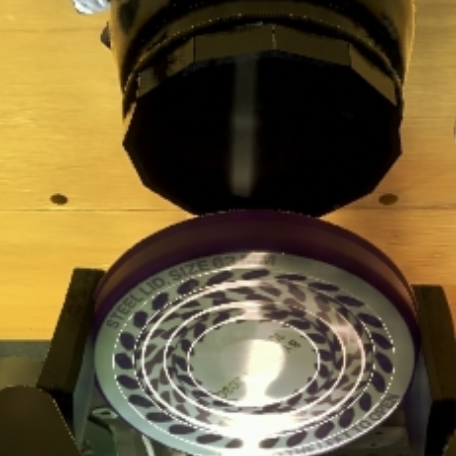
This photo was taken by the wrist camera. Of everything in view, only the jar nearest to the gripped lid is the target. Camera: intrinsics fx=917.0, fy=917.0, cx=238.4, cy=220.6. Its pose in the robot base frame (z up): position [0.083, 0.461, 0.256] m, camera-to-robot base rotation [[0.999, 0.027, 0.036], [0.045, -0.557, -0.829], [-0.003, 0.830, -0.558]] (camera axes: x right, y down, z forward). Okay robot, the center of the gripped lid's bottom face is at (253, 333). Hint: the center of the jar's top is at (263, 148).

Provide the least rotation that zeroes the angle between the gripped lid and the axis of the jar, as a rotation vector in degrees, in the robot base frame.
[15, 1, 0]
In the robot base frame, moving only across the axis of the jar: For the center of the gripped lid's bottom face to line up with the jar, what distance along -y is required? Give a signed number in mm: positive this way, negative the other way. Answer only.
-12.3
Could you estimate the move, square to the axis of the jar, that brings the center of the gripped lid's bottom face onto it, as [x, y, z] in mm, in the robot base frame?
[1.6, 12.3, 0.0]
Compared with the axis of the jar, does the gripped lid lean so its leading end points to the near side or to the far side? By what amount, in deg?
Far side, 15°
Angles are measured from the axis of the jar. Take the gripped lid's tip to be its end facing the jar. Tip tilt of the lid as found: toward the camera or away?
As found, the tip is tilted 15° away from the camera.
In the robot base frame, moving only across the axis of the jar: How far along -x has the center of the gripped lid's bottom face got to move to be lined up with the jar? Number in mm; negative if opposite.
-1.6
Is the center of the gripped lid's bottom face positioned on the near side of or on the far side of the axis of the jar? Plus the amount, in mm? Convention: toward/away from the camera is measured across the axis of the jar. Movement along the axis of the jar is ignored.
Far side, 12.1 mm
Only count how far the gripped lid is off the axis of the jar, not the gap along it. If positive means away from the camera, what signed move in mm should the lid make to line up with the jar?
-12.1 mm
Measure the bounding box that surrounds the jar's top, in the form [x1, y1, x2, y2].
[123, 49, 402, 226]
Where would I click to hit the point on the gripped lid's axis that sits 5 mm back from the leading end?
(253, 352)
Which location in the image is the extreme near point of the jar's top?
(263, 49)
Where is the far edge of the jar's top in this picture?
(263, 226)
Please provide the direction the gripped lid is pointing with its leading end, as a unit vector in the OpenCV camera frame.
[0.01, -0.65, 0.76]
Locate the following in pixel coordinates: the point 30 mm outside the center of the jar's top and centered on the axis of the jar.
(265, 269)
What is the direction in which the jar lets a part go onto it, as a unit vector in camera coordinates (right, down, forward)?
[0.00, -0.83, 0.56]
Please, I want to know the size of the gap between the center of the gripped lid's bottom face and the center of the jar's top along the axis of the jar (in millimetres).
37.8 mm
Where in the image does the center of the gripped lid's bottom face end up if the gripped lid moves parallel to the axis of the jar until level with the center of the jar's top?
(252, 182)
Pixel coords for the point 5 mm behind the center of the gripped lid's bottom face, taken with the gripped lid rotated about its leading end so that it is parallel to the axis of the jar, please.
(253, 356)
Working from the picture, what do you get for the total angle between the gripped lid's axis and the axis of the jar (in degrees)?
15°
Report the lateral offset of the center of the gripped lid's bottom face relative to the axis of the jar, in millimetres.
12.4 mm
